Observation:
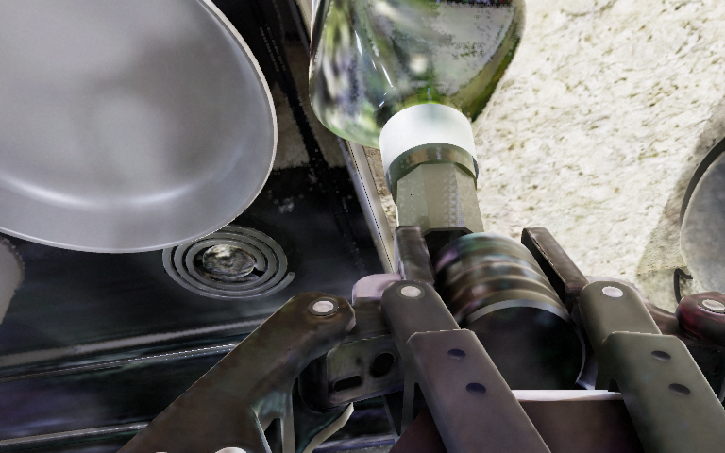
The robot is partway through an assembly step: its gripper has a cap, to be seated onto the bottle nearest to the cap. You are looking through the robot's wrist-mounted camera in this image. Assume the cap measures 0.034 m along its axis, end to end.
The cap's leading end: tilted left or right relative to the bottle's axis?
Left
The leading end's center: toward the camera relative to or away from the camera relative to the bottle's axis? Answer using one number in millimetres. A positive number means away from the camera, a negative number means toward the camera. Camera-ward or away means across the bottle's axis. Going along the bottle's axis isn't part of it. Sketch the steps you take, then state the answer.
Leading end at (480, 285), bottle at (443, 253)
Gap along the axis ≈ 18.5 mm
Pushed straight on, it lands at (470, 231)
Its miss has a component of 17.9 px toward the camera
Scale that way ≈ 2.11 px/mm
Offset = 17.9 / 2.11 = 8.5 mm
So: -8.5
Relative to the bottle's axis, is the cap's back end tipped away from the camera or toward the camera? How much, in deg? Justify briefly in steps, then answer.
If it were straight, the cap would be seen about 57° from end-on
It's seen about 31° from end-on
Its back end leans 57 - 31 = 26° toward the camera, so its leading end points away from the camera
So: Toward, 26°
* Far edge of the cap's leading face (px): (490, 333)
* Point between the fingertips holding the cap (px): (469, 256)
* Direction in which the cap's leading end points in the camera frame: [-0.02, -0.40, 0.92]
